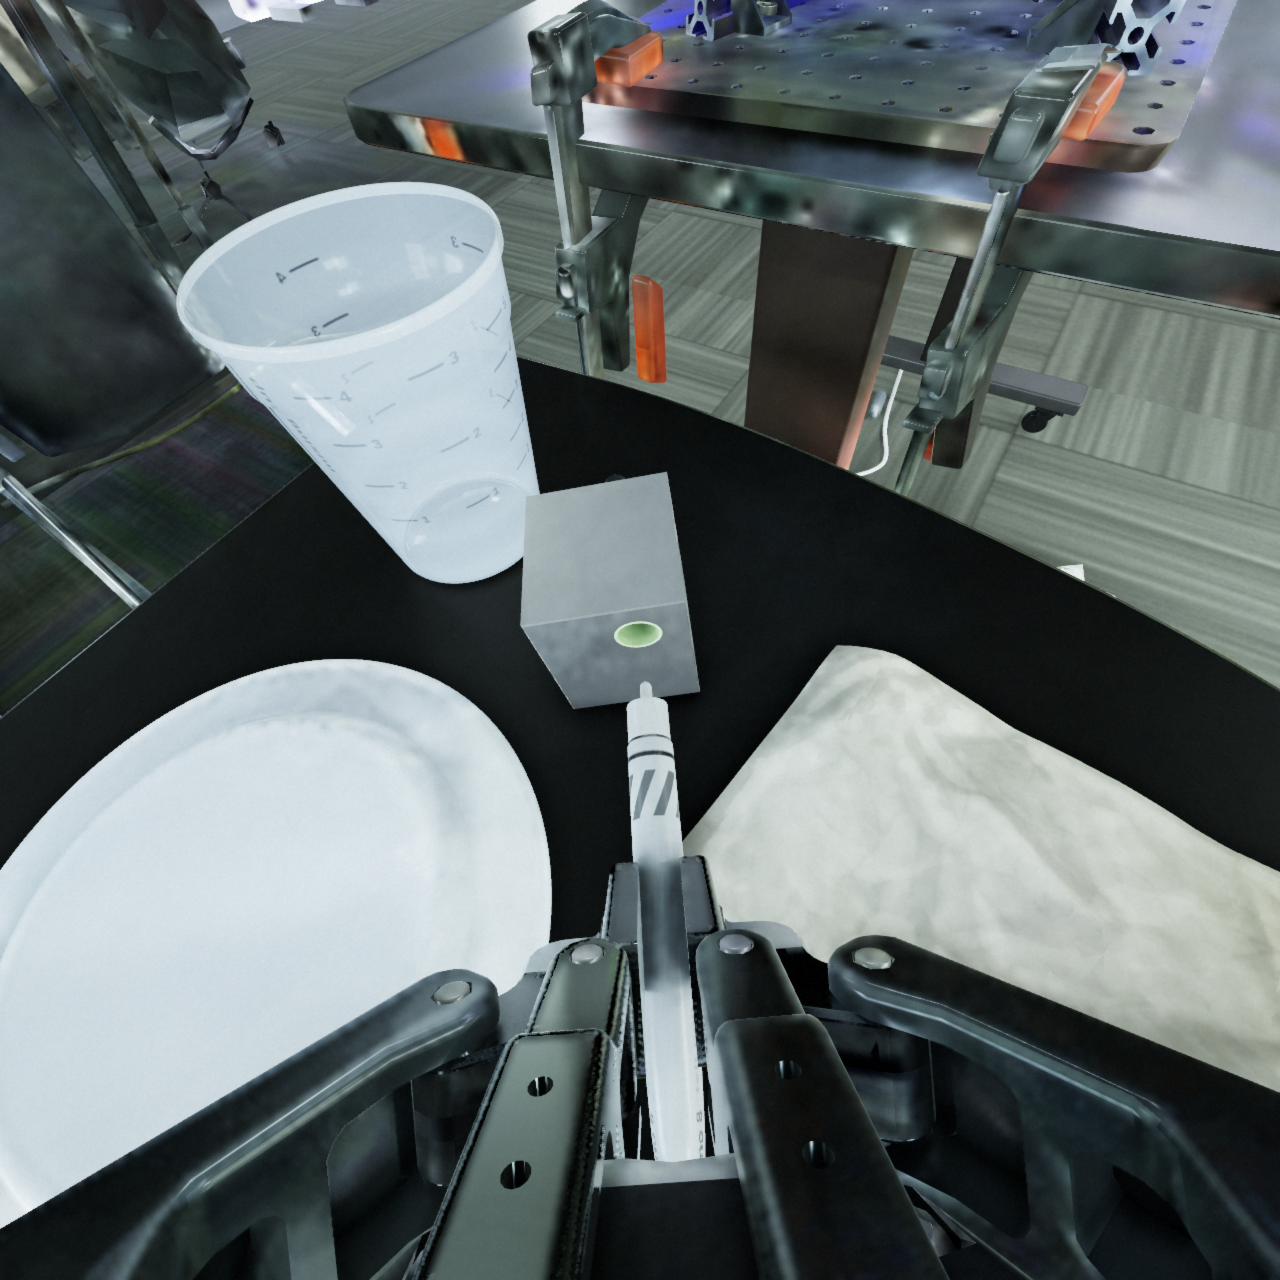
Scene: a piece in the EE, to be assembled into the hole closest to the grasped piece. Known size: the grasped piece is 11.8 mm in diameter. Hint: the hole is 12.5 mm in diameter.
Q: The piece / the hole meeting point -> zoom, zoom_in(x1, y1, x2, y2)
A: zoom_in(500, 480, 820, 800)
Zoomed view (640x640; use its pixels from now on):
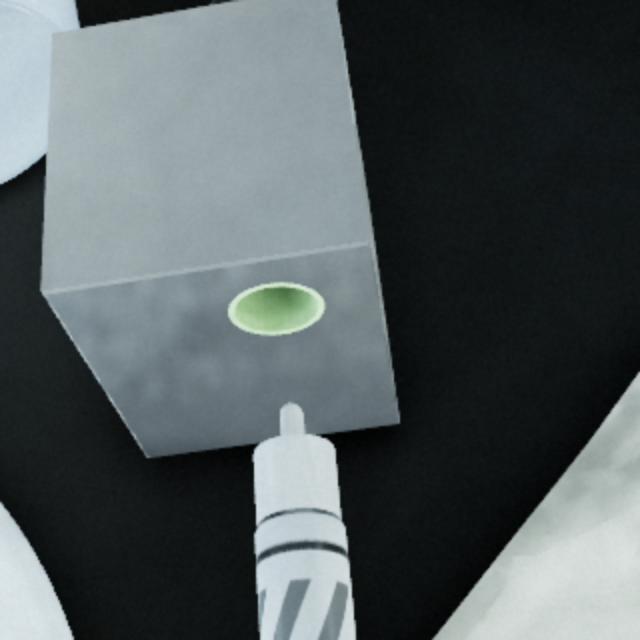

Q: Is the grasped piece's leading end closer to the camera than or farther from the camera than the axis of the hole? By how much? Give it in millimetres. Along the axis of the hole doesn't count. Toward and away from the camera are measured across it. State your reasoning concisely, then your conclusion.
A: Leading end at (290, 404), hole at (276, 309)
Gap along the axis ≈ 17.4 mm
Pushed straight in, it lands at (281, 299)
Its miss has a component of 10.1 px closer to the camera
Scale that way ≈ 3.63 px/mm
Offset = 10.1 / 3.63 = 2.8 mm
Answer: Closer, 2.8 mm

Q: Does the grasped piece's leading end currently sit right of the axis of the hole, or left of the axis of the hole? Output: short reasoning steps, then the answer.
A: Leading end at (290, 404), hole at (276, 309)
Gap along the axis ≈ 17.4 mm
Pushed straight in, it lands at (281, 299)
Its miss has a component of 6.1 px right
Scale that way ≈ 6.79 px/mm
Offset = 6.1 / 6.79 = 0.9 mm
Answer: Right
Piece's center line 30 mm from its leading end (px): (306, 617)
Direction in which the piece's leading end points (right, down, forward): [-0.06, -0.84, 0.54]
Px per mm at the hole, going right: 6.7
